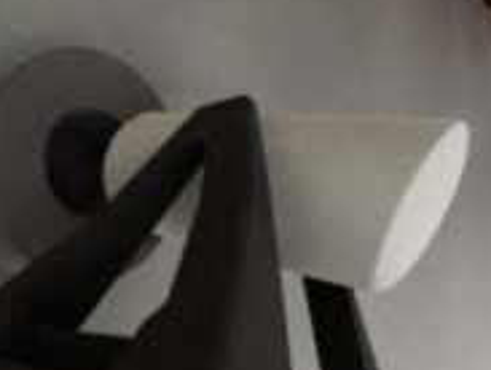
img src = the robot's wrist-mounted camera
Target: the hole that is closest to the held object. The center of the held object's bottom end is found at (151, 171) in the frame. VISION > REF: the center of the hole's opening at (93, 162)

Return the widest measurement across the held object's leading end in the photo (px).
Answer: 117
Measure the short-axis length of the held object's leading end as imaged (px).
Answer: 93
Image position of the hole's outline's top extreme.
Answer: (85, 107)
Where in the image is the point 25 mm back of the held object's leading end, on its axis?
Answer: (209, 179)
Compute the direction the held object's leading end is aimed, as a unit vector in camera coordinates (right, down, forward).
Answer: [-0.67, -0.06, 0.74]
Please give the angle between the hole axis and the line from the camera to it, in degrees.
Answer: 34
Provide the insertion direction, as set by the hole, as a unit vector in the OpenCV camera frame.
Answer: [-0.71, 0.11, 0.70]
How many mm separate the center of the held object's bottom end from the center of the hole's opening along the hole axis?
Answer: 20.2 mm
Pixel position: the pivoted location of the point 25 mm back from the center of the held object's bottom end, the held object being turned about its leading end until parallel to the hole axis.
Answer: (213, 162)
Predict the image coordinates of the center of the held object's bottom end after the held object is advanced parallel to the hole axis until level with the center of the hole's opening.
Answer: (111, 176)
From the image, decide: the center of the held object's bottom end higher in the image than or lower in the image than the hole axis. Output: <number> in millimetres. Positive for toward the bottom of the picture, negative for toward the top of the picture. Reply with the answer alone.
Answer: 5.2
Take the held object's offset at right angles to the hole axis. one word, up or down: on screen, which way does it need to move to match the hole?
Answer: up
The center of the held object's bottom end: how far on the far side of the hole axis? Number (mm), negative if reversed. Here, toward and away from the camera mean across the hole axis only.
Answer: 6.0
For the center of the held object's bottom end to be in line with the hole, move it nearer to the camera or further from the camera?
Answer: nearer
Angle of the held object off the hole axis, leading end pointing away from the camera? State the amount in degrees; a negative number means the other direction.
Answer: 4
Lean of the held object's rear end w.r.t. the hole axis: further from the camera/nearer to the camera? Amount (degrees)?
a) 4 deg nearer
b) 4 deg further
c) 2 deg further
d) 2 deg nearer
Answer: a
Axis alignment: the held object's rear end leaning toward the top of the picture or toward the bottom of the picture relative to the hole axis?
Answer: down
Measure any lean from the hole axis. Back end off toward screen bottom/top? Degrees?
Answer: Toward screen bottom, 10°
